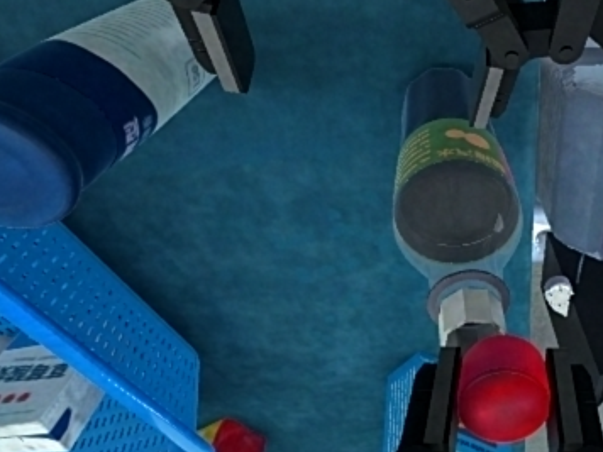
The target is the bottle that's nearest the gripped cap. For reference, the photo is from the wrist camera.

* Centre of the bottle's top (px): (474, 342)
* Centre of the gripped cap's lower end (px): (503, 372)
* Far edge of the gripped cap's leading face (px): (506, 406)
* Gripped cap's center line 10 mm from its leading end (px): (503, 389)
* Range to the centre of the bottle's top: 16.8 cm
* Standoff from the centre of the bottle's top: 11.2 mm
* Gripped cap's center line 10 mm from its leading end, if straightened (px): (507, 396)
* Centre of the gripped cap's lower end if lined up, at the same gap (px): (477, 367)
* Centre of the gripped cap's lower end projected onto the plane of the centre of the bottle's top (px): (499, 347)
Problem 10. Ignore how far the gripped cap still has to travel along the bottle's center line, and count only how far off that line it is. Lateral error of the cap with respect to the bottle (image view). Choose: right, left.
Right
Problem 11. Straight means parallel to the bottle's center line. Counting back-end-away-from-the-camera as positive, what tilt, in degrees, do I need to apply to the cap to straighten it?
19 degrees
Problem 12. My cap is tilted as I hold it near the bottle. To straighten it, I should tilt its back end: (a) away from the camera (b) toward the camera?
a
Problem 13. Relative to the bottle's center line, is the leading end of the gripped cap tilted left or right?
Right
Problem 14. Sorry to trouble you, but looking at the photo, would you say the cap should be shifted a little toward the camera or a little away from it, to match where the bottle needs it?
toward
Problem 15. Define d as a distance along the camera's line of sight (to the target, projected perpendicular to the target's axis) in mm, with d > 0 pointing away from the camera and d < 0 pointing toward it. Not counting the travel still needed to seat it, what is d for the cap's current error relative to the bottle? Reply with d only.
5.3
